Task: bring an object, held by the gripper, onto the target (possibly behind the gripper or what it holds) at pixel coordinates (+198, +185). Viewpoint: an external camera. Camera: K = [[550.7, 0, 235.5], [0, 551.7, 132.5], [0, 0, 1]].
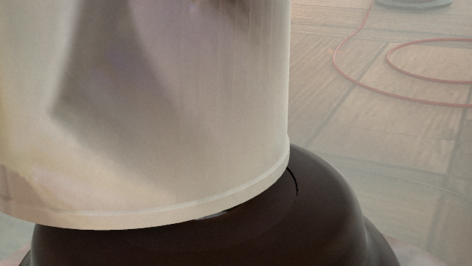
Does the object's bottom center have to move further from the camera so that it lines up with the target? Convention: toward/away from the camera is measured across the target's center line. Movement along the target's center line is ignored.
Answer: No
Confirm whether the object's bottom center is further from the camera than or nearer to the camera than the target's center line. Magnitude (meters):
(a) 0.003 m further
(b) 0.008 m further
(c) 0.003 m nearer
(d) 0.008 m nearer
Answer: b
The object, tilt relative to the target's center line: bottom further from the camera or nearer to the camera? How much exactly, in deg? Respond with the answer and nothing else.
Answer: Nearer, 4°
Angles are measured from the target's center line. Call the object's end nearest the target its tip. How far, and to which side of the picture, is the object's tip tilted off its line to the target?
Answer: 3° to the left
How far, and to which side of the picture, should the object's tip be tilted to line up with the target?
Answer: 3° to the right
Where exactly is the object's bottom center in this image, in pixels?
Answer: [137, 150]
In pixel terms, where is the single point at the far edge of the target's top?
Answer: [188, 135]
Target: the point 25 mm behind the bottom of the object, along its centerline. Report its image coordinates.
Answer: [128, 30]
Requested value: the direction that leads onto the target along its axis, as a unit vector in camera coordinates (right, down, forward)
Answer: [0.04, 0.90, 0.43]
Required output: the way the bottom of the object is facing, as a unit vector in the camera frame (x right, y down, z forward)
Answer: [0.00, 0.93, 0.36]
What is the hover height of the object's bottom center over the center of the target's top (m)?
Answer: 0.005 m
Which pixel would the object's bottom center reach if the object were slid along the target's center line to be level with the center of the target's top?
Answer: [140, 172]
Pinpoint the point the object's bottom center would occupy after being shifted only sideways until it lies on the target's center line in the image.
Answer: [196, 162]
